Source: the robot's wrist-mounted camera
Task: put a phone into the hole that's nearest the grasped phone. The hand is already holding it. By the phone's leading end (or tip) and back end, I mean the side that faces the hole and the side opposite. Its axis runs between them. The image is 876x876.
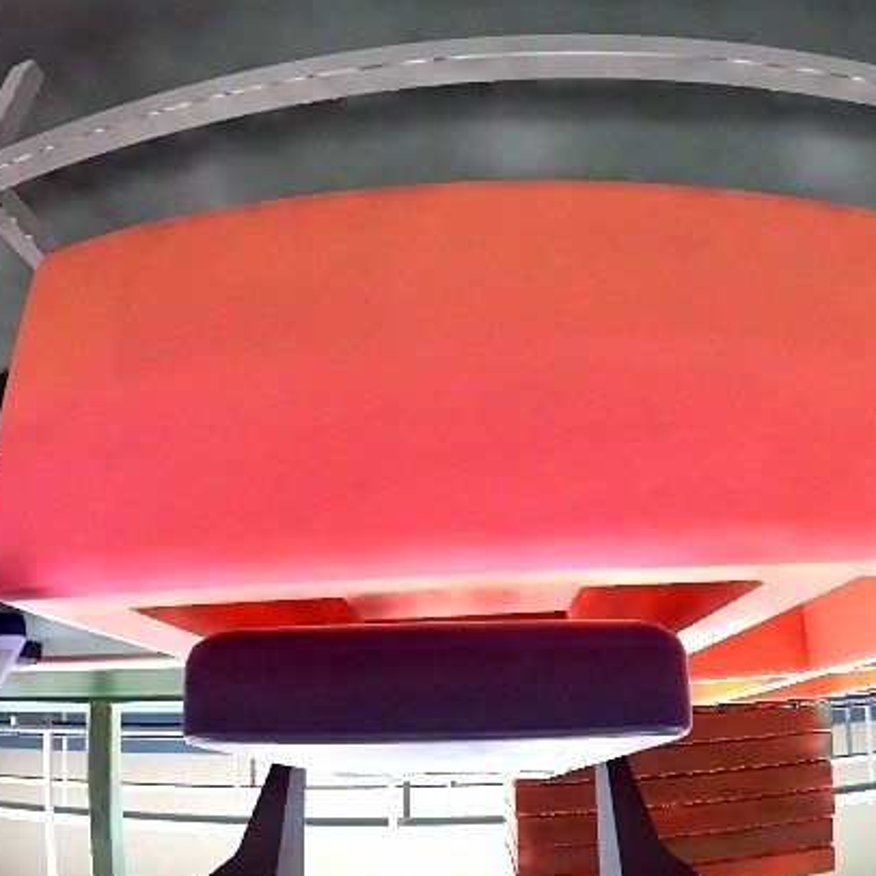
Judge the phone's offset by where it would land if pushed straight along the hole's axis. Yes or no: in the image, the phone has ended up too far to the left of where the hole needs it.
Yes

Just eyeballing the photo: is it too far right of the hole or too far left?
It's too far left.

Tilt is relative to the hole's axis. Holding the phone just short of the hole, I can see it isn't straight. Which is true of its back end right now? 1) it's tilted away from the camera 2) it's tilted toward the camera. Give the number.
2

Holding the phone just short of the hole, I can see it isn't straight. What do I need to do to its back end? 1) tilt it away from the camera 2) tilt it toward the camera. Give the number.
1

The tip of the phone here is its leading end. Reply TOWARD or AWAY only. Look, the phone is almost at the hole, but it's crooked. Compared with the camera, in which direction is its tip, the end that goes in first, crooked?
AWAY
